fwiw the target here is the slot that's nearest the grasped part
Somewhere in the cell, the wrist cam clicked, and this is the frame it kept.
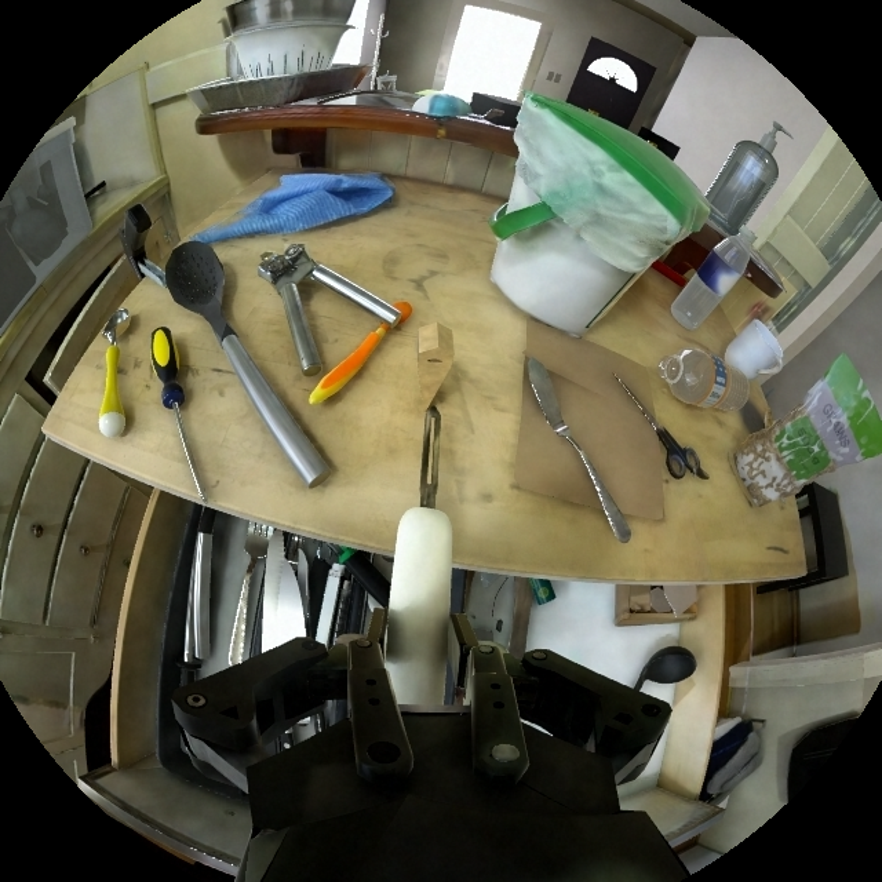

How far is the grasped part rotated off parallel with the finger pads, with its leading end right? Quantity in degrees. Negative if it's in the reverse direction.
1

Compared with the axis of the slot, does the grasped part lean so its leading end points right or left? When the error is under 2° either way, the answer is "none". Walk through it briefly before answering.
Leading end at (434, 405)
50 mm back along its center line: (427, 477)
If it were straight, that would be at (437, 480)
The difference has a component of 9.1 px left
At about 1.79 px/mm, that's 9.1 / 1.79 = 5.1 mm
Its tail end leans asin(5.1 / 50) = 6° that way, so its leading end points right
Answer: right

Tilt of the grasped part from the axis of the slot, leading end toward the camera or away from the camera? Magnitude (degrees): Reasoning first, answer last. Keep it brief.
If it were straight, the grasped part would be seen about 57° from end-on
It's seen about 53° from end-on
Its tail end leans 57 - 53 = 4° toward the camera, so its leading end points away from the camera
Answer: 4° away

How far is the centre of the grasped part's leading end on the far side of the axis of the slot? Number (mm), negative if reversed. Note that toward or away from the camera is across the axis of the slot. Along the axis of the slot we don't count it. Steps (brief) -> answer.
Leading end at (434, 405), slot at (435, 360)
Gap along the axis ≈ 33.4 mm
Pushed straight in, it lands at (432, 364)
Its miss has a component of 4.3 px away from the camera
Scale that way ≈ 0.94 px/mm
Offset = 4.3 / 0.94 = 4.6 mm
Answer: 4.6

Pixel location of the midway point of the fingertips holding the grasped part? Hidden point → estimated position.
(417, 628)

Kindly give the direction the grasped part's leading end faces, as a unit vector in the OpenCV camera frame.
[0.06, -0.85, 0.52]
